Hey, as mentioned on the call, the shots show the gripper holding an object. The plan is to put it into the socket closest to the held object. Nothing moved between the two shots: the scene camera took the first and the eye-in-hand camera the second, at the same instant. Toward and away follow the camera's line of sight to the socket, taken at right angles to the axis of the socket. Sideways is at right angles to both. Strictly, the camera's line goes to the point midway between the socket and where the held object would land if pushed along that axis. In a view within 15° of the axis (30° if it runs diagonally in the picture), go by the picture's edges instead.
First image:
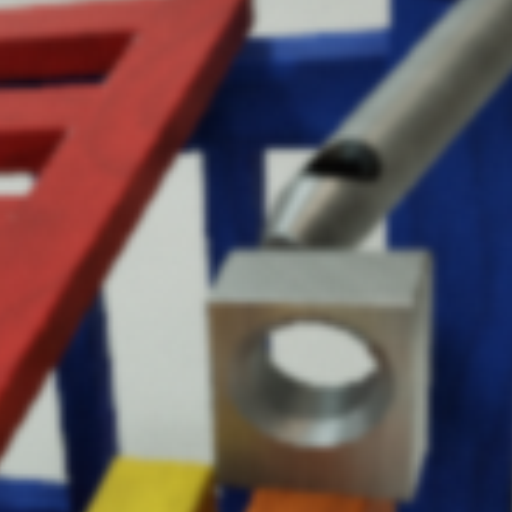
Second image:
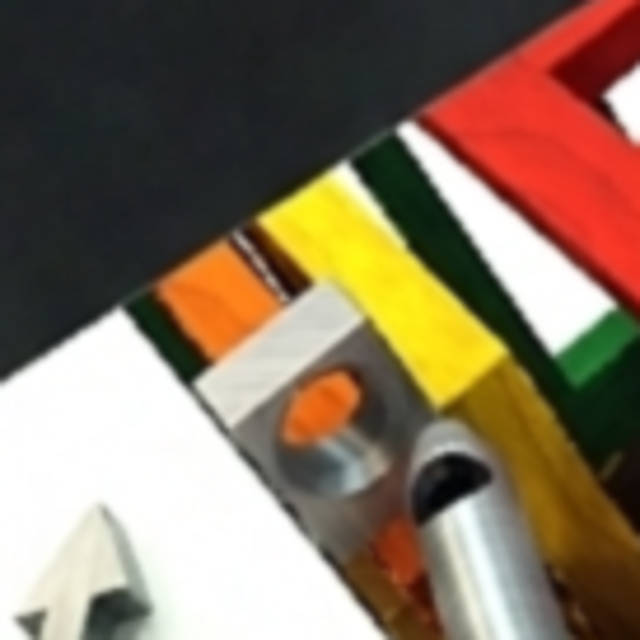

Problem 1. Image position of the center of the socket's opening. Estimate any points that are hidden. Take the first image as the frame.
[327, 330]
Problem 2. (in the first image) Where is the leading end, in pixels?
[285, 257]
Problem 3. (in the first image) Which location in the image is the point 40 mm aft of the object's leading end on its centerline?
[479, 41]
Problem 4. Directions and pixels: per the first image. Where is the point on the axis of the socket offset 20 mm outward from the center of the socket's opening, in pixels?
[371, 213]
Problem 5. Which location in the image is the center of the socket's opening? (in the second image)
[341, 430]
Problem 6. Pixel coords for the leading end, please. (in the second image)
[444, 444]
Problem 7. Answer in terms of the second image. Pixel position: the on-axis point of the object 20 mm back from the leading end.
[495, 599]
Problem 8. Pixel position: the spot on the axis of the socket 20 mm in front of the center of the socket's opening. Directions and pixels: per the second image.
[446, 550]
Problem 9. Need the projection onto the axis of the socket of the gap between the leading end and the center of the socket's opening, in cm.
1.1 cm
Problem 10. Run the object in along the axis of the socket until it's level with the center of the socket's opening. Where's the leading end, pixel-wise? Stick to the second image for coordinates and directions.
[388, 383]
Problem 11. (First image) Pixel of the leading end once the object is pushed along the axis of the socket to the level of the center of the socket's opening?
[257, 321]
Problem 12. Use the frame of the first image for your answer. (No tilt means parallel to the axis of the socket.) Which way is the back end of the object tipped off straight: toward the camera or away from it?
The back end is tipped toward the camera.
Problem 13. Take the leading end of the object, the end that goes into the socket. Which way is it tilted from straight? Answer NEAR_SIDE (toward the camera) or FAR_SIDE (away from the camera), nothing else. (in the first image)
FAR_SIDE
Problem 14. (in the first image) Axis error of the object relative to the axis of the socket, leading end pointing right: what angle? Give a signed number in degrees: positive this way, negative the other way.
-12
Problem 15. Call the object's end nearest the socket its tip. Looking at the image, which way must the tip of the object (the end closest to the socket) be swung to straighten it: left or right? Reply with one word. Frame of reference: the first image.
right
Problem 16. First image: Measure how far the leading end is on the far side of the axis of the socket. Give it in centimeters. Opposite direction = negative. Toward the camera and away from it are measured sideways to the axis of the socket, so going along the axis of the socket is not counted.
0.1
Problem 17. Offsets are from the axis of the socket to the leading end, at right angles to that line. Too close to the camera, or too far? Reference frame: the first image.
Too far.
